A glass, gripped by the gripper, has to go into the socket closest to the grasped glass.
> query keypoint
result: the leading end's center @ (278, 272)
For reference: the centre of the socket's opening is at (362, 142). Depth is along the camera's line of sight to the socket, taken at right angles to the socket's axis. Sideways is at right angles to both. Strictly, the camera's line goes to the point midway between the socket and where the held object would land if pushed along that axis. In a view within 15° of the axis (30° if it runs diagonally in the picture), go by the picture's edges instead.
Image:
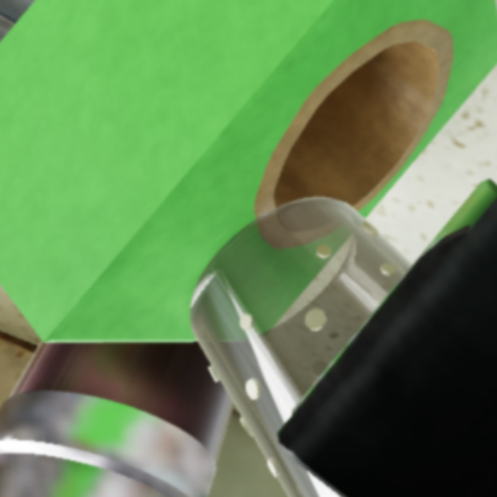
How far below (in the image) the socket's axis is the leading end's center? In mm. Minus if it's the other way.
33.2

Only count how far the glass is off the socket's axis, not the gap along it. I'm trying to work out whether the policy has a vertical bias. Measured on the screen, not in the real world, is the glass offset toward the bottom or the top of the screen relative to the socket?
Bottom

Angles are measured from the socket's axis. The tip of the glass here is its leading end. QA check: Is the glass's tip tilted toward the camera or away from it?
The tip is tilted 11° away from the camera.
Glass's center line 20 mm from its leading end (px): (330, 338)
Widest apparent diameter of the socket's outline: 232 px
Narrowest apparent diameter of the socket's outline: 96 px
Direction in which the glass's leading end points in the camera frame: [-0.60, -0.59, 0.53]
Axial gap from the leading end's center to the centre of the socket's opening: 4.3 mm
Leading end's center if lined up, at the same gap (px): (376, 153)
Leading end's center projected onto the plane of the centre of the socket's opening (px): (265, 259)
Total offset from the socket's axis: 33.5 mm
